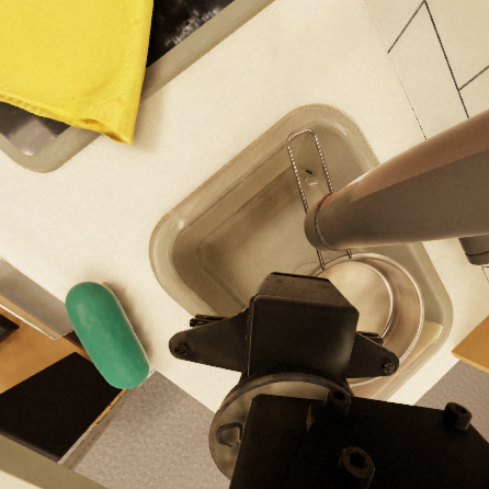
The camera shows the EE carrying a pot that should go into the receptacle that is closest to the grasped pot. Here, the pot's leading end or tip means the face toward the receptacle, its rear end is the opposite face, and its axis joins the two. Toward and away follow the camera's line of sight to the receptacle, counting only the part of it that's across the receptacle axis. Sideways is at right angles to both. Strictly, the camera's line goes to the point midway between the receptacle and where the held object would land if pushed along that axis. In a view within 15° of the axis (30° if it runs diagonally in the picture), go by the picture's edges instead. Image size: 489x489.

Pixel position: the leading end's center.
(344, 312)

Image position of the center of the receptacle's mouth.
(338, 297)

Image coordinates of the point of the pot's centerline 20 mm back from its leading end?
(353, 322)

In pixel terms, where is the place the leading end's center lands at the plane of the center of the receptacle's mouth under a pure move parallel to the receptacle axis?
(337, 308)

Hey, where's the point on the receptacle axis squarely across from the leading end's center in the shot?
(344, 300)

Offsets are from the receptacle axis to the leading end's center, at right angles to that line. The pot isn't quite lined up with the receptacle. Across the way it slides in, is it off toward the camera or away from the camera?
away

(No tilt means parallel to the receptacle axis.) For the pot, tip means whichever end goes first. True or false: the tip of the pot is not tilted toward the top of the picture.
False

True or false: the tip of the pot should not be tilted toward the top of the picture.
True

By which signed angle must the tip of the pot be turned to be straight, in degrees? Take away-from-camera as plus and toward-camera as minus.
-2°

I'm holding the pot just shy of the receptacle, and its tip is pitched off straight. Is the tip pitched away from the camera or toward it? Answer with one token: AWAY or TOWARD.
AWAY
